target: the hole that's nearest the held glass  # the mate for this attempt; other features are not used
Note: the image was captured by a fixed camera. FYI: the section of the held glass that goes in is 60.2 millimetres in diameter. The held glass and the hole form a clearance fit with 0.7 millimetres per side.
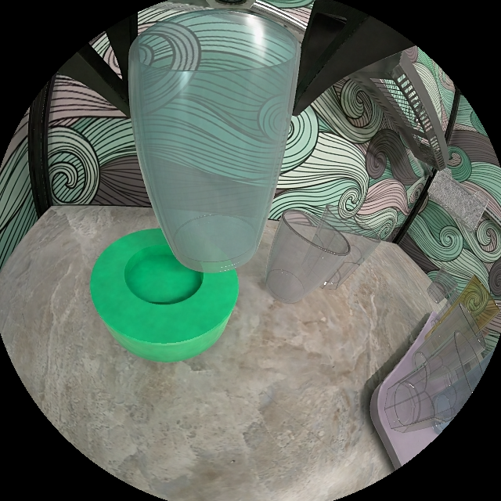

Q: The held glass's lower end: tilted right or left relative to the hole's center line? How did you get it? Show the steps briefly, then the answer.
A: Lower end at (215, 243)
50 mm back along its center line: (211, 167)
If it were straight, that would be at (235, 169)
The difference has a component of 23.3 px left
At about 1.86 px/mm, that's 23.3 / 1.86 = 12.5 mm
Its back end leans asin(12.5 / 50) = 14° that way, so its lower end points right
So: right
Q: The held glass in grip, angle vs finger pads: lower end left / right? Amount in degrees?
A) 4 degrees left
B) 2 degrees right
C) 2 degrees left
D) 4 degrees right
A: B
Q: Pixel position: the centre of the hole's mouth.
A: (163, 270)
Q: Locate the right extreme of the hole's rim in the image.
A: (203, 274)
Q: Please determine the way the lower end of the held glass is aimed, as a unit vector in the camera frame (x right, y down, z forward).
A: [-0.06, 0.78, 0.63]
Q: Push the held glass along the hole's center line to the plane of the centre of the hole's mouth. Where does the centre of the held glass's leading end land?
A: (207, 275)
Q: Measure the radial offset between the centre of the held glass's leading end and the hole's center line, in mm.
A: 34.3 mm
